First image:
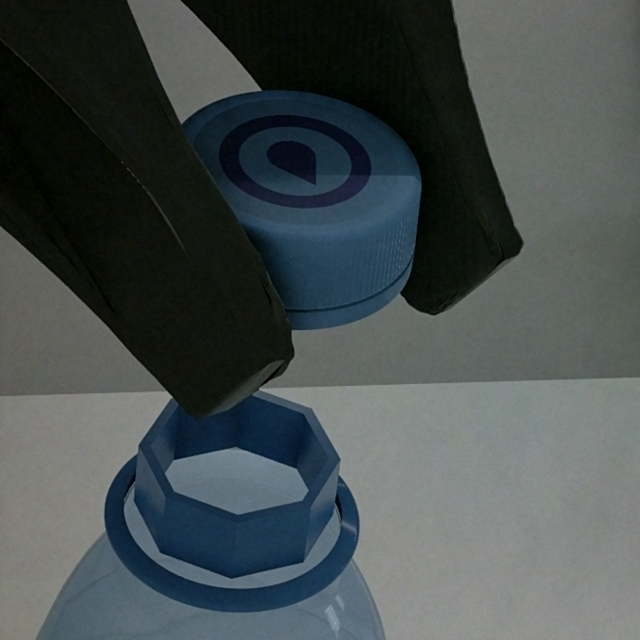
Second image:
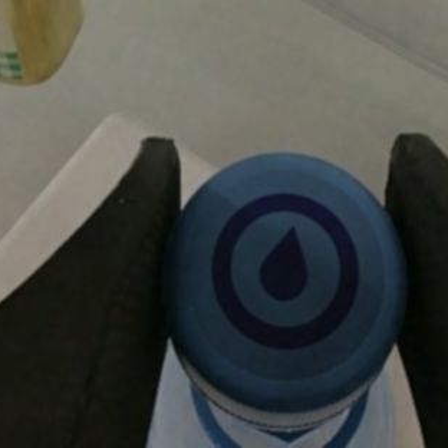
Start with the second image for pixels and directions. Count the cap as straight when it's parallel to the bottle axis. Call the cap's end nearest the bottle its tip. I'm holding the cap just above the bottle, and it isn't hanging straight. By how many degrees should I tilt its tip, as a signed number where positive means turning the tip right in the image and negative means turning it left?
-2°
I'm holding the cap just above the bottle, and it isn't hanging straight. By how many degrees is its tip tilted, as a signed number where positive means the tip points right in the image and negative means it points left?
2°
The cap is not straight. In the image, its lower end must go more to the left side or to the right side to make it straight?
left
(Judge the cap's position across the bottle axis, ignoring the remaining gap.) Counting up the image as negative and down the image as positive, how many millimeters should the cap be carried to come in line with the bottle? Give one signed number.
+0.9 mm
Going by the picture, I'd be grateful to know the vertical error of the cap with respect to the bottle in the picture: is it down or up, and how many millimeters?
Up, 0.9 mm
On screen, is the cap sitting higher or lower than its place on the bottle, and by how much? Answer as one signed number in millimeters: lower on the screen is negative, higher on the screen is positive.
+0.9 mm
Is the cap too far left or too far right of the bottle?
left
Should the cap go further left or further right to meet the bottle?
right
